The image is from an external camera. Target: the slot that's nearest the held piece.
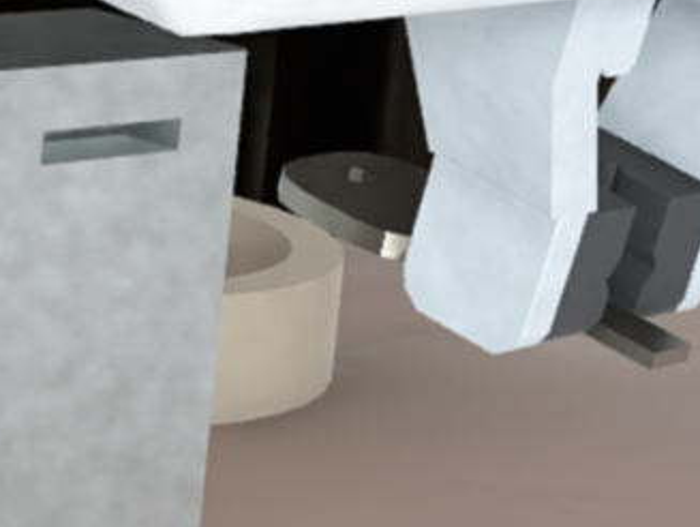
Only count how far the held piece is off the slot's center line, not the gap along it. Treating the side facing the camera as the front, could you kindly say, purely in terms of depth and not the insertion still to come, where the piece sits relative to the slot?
In front of it

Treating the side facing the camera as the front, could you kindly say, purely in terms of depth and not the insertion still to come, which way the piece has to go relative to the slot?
Toward the back

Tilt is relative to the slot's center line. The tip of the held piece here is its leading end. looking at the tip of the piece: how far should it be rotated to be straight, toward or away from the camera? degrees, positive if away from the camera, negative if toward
+5°

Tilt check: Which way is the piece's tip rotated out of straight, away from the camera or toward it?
The tip is rotated 5° toward the camera.

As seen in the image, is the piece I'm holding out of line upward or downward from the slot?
upward

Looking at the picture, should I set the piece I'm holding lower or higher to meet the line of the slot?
lower

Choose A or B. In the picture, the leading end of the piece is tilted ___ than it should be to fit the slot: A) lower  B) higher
B
